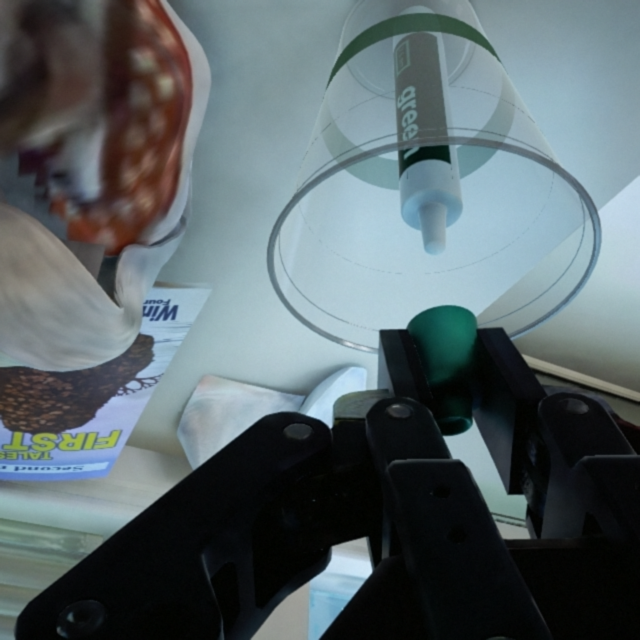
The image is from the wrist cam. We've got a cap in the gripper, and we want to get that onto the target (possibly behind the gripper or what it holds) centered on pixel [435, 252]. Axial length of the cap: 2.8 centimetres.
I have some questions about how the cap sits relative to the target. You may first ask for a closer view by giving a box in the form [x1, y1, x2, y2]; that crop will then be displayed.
[250, 140, 570, 460]
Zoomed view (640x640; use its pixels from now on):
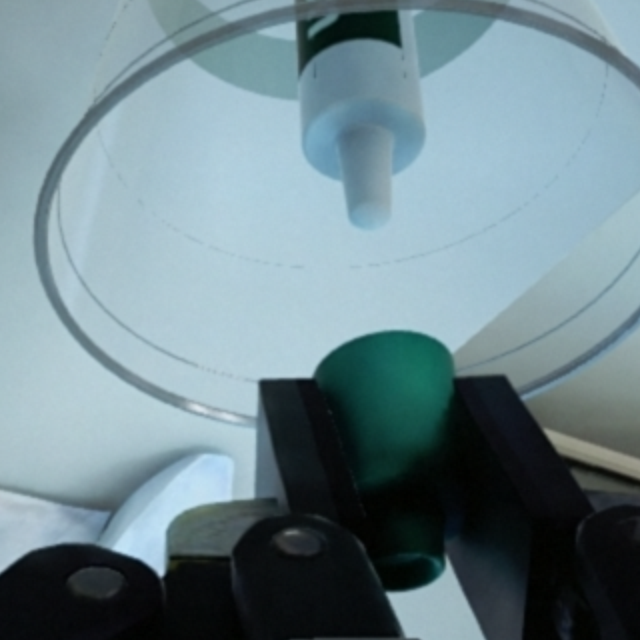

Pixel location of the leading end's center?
[380, 369]

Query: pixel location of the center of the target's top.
[371, 224]

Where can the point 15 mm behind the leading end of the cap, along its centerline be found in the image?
[391, 475]

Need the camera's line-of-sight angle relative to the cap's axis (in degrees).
55

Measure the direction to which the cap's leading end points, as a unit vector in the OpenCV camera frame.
[0.02, -0.81, 0.58]

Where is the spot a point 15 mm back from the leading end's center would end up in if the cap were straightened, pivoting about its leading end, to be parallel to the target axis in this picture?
[391, 475]

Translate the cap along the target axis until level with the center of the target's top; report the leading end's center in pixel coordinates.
[363, 189]

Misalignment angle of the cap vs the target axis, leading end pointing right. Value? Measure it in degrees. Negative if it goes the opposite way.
0

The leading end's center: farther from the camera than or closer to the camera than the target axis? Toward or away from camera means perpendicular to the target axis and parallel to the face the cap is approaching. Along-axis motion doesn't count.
Closer

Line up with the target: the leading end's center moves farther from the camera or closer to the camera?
Farther

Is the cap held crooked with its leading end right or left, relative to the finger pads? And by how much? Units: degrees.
2 deg right
